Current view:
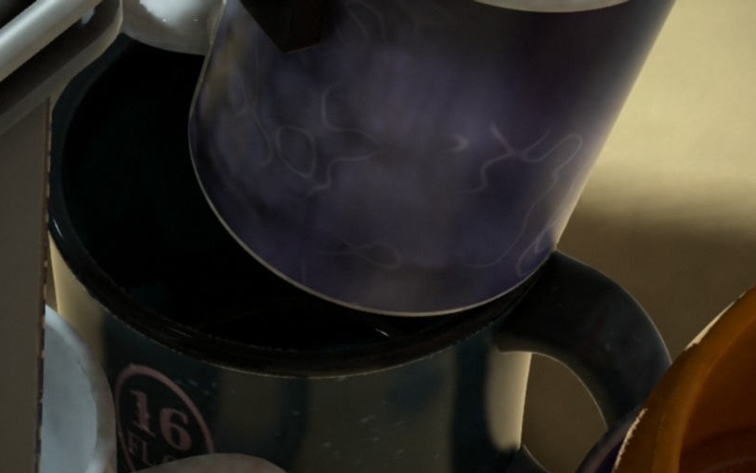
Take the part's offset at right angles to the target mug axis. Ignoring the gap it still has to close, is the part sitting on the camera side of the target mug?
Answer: Yes
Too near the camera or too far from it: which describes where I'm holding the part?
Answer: Too near the camera.
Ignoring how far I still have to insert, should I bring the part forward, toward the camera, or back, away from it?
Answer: I should bring it back.
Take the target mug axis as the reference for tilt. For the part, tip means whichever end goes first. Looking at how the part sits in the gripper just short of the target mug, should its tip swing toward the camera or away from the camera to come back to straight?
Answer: Its tip should swing 5.1° toward the camera.
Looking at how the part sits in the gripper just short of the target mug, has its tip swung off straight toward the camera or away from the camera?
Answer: Its tip has swung 5.1° away from the camera.
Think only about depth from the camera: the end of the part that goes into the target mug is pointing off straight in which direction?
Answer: Away from the camera
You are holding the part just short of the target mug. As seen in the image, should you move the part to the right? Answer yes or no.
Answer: No
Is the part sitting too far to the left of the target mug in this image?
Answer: No
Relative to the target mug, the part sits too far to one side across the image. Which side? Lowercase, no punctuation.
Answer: right
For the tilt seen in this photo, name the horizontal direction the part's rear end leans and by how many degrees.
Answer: Right, 11.2°
